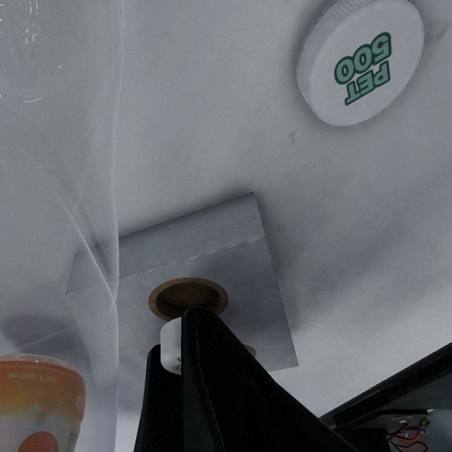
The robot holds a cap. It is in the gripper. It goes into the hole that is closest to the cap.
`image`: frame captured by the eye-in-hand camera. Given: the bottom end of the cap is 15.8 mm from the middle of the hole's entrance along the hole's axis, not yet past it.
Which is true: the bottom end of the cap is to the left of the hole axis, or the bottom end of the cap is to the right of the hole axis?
right
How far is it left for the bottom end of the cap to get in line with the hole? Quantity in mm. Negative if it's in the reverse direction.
2
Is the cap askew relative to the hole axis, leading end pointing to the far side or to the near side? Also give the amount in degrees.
near side, 2°
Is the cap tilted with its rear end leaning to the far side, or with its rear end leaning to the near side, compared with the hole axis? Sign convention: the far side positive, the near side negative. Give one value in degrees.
2
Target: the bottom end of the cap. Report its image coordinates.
[194, 332]
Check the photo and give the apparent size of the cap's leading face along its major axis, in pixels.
68 px
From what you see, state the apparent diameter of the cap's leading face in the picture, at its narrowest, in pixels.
32 px
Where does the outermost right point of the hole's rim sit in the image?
[221, 301]
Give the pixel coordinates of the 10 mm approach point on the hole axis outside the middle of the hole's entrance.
[189, 320]
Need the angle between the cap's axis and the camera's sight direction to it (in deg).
62°
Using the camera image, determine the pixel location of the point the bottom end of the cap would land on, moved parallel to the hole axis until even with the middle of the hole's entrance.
[193, 304]
